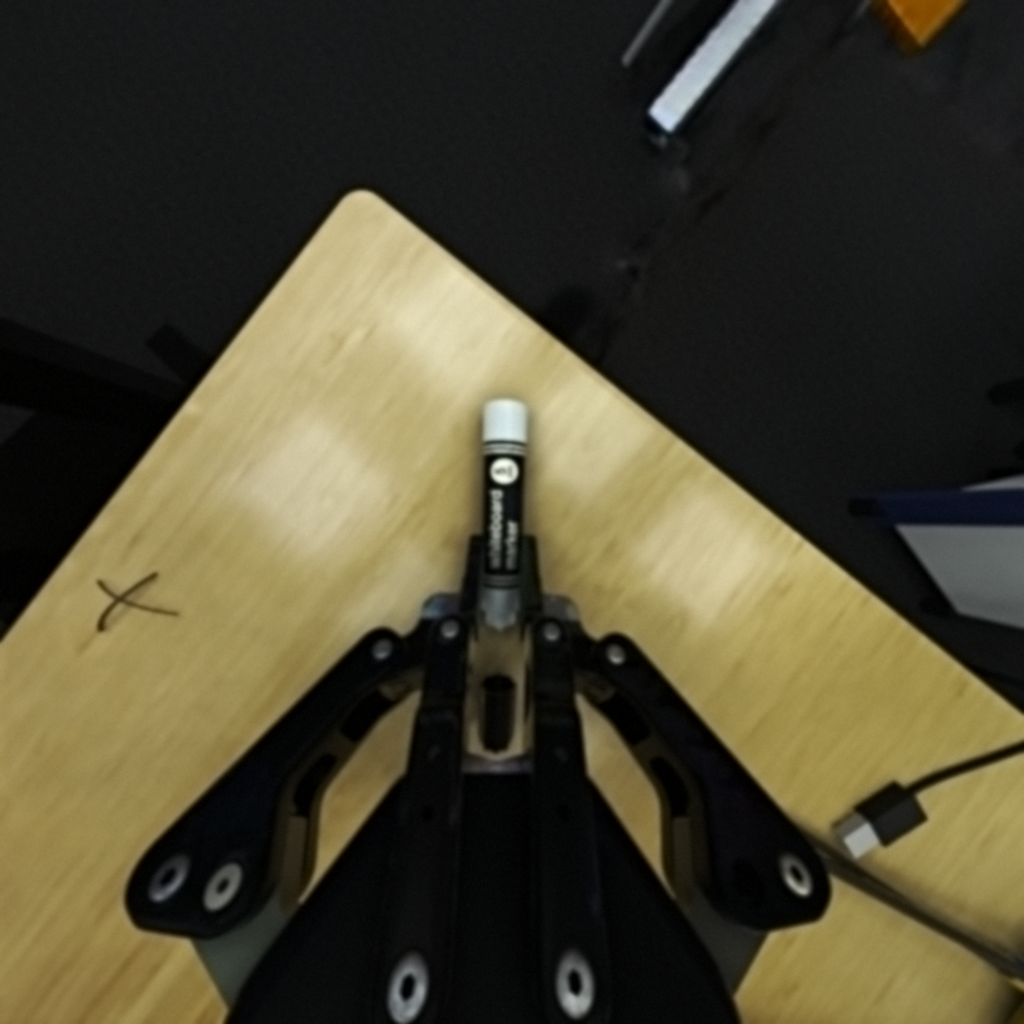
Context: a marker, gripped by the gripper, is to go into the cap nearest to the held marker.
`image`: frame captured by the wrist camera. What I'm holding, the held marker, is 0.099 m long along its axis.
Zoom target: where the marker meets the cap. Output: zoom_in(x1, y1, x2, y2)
zoom_in(430, 520, 630, 720)
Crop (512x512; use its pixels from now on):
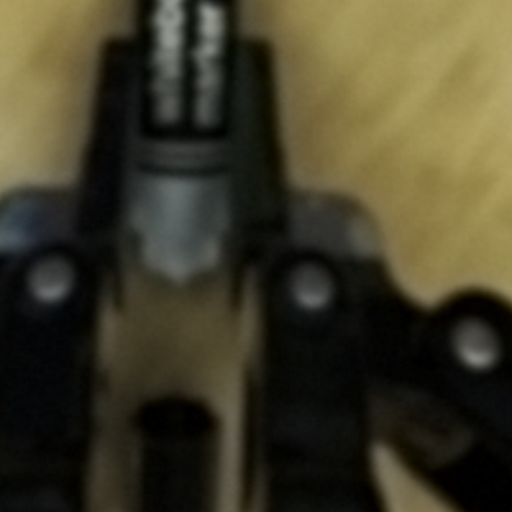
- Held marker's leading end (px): (179, 282)
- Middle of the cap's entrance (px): (174, 418)
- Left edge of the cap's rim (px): (135, 417)
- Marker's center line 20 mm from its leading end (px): (182, 169)
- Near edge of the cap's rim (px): (173, 443)
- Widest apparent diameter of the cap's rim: 77 px
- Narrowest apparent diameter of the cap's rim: 46 px
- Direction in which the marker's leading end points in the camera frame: [-0.03, 1.00, 0.03]

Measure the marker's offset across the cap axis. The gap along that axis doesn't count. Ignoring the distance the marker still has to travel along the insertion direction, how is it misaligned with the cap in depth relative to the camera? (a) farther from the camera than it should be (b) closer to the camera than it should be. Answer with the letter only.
a
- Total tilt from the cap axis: 1 degree
